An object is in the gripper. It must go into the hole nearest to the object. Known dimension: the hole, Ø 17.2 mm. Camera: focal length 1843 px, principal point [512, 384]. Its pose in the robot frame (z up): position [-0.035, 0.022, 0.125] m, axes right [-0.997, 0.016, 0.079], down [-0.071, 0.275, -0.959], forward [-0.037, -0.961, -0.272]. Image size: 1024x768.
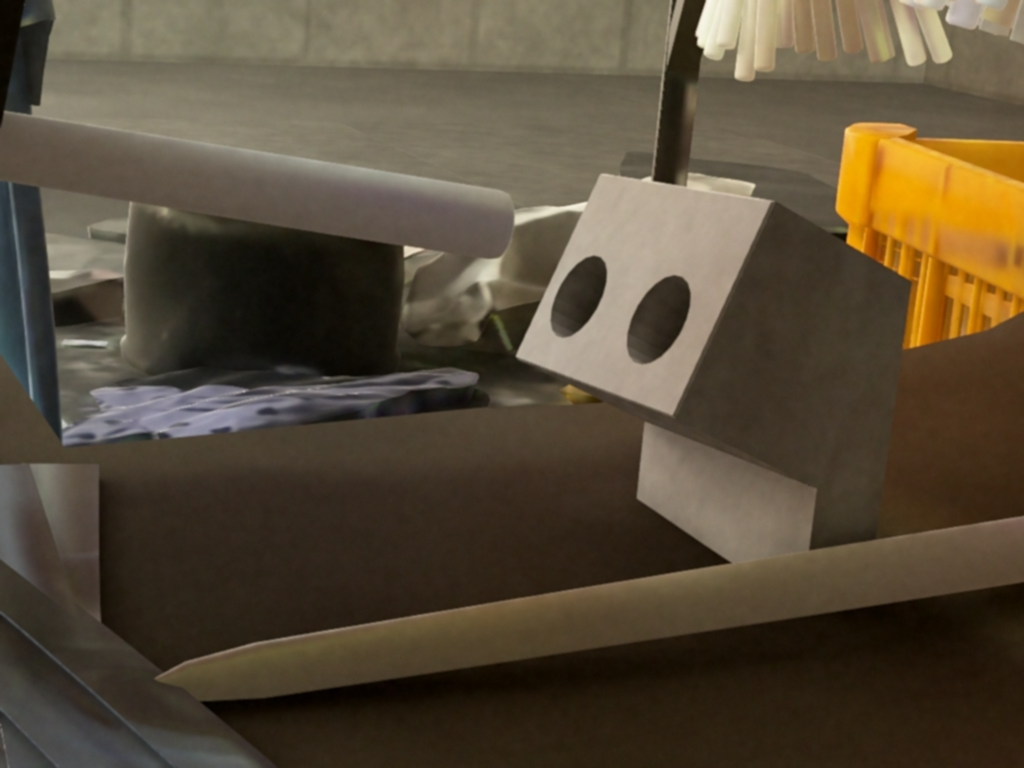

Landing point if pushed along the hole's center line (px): [659, 308]
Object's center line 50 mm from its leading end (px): [211, 179]

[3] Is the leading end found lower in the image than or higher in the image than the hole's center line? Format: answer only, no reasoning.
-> Higher

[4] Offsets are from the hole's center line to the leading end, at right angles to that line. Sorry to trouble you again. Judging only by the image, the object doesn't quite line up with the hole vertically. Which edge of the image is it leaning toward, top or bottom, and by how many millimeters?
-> Top, 2.0 mm

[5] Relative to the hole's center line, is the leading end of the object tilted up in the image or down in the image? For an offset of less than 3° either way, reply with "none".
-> Up

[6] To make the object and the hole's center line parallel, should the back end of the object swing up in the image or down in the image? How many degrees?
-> Up, 18°

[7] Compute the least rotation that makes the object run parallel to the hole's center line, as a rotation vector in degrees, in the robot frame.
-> [4, -18, 7]
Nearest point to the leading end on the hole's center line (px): [504, 238]
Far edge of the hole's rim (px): [636, 307]
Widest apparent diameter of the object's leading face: 67 px
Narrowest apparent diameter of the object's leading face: 20 px
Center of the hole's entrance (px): [658, 319]
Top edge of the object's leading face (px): [513, 193]

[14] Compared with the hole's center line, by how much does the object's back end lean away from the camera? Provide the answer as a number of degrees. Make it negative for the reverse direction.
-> 8

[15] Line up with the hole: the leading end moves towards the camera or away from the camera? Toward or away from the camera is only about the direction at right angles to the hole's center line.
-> Towards

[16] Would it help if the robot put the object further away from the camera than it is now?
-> No

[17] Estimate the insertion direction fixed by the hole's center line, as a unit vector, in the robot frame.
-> [-0.84, -0.33, -0.43]

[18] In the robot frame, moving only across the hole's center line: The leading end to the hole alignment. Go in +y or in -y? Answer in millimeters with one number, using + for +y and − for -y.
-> 1.6
